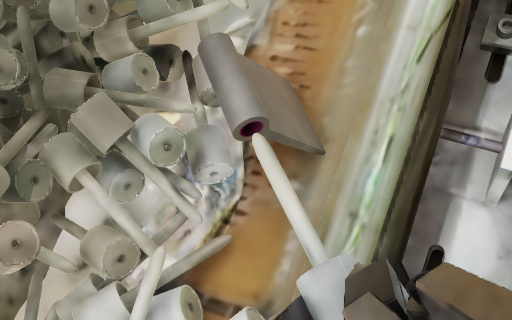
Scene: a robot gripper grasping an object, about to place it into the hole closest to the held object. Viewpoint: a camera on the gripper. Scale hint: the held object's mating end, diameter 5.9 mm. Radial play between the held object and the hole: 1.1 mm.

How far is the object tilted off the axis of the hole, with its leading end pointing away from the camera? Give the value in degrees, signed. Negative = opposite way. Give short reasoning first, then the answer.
If it were straight, the object would be seen about 59° from end-on
It's seen about 62° from end-on
Its tail end leans 62 - 59 = 3° away from the camera, so its leading end points toward the camera
So: -3

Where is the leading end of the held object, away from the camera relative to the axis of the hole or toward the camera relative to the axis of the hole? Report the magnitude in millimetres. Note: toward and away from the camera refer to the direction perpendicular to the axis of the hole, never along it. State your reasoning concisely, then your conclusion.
Leading end at [255, 133], hole at [251, 129]
Gap along the axis ≈ 6.1 mm
Pushed straight in, it lands at [249, 120]
Its miss has a component of 9.0 px toward the camera
Scale that way ≈ 1.49 px/mm
Offset = 9.0 / 1.49 = 6.0 mm
So: Toward, 6.0 mm
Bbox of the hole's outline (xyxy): [241, 122, 261, 135]
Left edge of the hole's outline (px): [241, 133]
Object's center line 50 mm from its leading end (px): [320, 260]
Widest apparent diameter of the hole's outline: 22 px
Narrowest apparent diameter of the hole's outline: 11 px
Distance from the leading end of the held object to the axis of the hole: 6.1 mm
